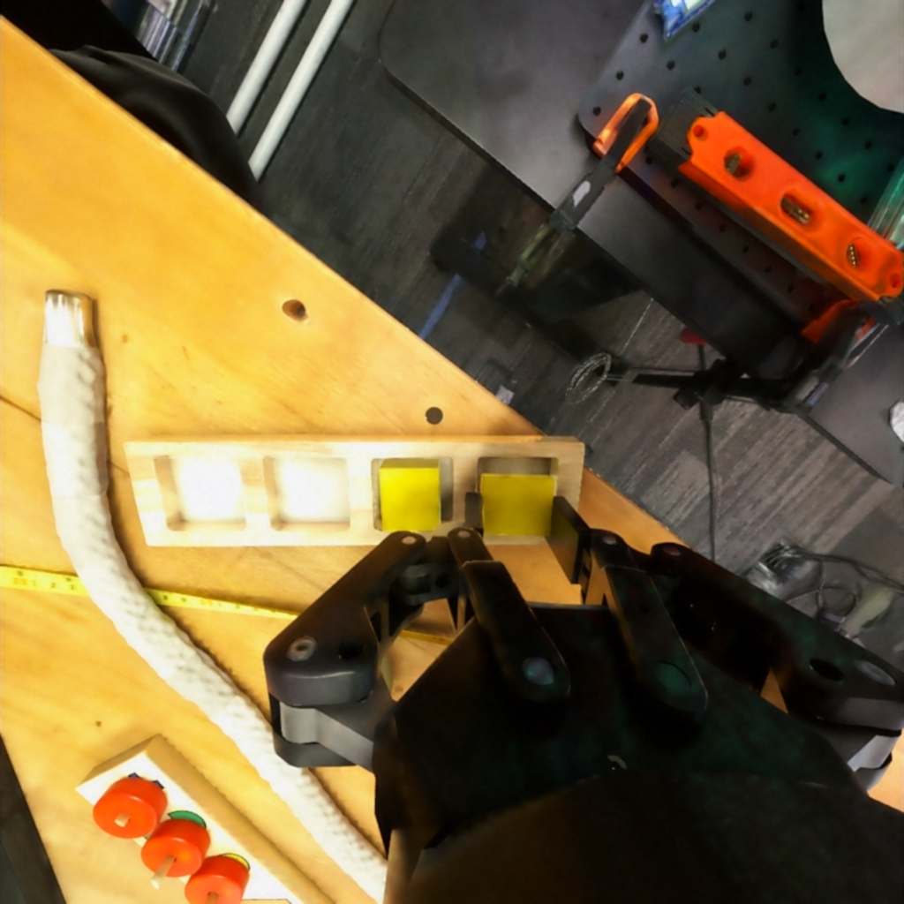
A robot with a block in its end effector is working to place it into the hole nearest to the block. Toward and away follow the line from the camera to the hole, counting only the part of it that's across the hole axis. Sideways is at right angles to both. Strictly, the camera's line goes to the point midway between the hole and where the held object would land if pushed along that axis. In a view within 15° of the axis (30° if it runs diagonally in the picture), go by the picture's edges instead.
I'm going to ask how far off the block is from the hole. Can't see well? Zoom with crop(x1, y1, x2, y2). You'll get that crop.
crop(430, 420, 580, 570)
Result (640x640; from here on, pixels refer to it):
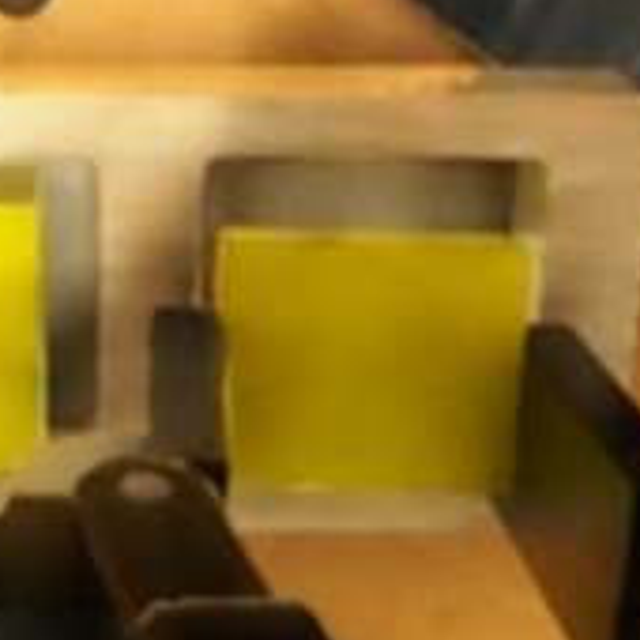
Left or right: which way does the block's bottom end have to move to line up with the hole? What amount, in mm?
Right, 3 mm
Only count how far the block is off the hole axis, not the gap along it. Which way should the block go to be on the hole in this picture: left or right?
right
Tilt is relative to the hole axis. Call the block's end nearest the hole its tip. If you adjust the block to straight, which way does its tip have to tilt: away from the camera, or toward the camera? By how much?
Toward the camera, 9.3 degrees
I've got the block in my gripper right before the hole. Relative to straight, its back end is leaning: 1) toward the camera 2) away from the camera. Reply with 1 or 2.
1
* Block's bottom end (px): (354, 346)
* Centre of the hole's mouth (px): (367, 317)
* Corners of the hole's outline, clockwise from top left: (200, 154), (552, 156), (524, 471), (191, 471)
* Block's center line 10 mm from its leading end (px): (370, 367)
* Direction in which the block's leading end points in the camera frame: [0.00, -0.08, 1.00]
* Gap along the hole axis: 6 mm
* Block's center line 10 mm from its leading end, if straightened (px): (372, 382)
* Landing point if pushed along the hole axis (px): (344, 327)
